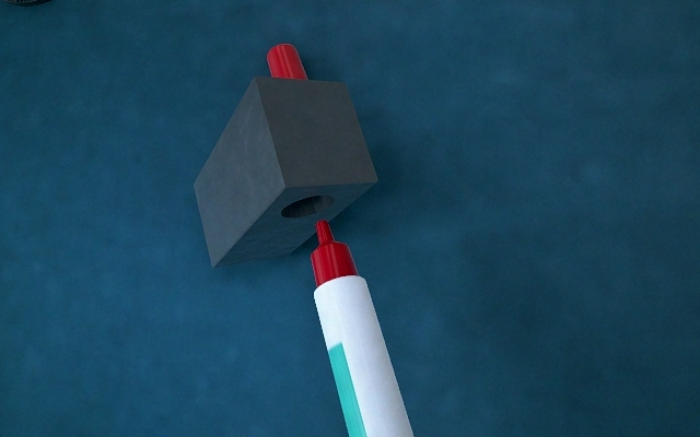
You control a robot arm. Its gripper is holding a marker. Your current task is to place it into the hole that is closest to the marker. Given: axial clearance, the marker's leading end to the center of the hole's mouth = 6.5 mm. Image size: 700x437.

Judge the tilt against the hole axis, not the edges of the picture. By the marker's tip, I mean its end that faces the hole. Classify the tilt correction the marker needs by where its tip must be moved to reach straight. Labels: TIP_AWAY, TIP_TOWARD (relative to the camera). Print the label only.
TIP_TOWARD

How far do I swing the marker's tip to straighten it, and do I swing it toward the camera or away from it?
12°, toward the camera

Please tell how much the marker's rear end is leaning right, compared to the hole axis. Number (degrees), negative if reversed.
-1

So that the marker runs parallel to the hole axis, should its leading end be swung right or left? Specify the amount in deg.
Left, 1°

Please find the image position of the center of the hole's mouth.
[307, 207]

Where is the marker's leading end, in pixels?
[321, 222]

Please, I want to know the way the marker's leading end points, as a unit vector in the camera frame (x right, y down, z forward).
[-0.26, -0.85, 0.46]

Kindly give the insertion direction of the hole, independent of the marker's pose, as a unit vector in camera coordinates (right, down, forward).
[-0.29, -0.92, 0.27]

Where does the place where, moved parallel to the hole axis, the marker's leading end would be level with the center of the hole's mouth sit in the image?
[316, 204]
